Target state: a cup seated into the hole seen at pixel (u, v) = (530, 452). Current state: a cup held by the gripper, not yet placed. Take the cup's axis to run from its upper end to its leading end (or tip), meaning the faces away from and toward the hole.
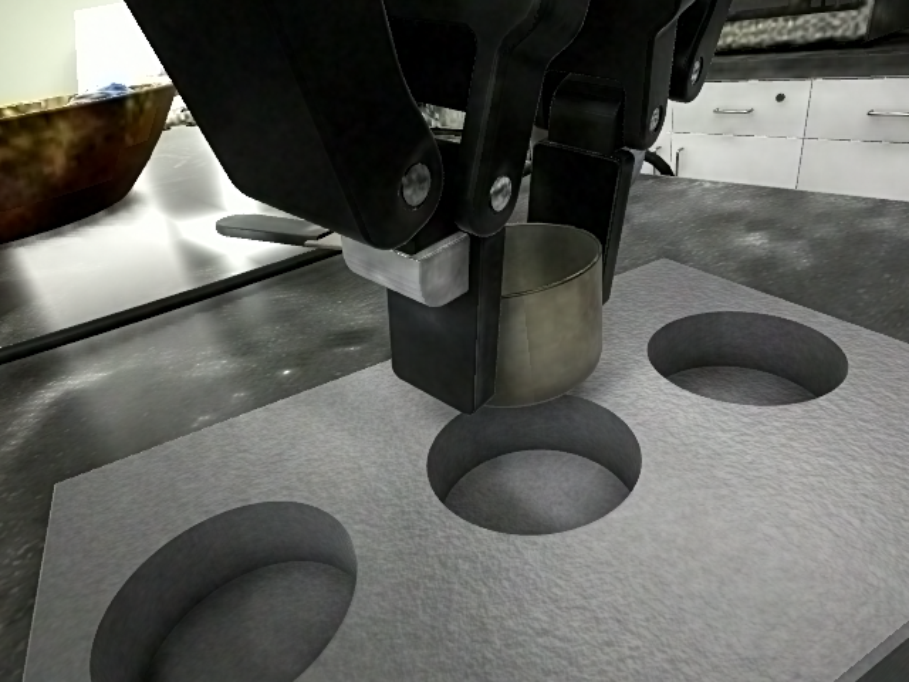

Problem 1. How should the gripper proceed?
Move the cup 2 mm right and 26 mm towards the camera. Then slide it straight in.
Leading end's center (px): (515, 365)
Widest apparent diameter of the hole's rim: 215 px
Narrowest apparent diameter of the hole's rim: 143 px
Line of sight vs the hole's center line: 50 deg
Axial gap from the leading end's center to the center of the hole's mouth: 4 mm
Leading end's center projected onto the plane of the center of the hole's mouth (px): (516, 380)
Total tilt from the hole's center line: 1 deg
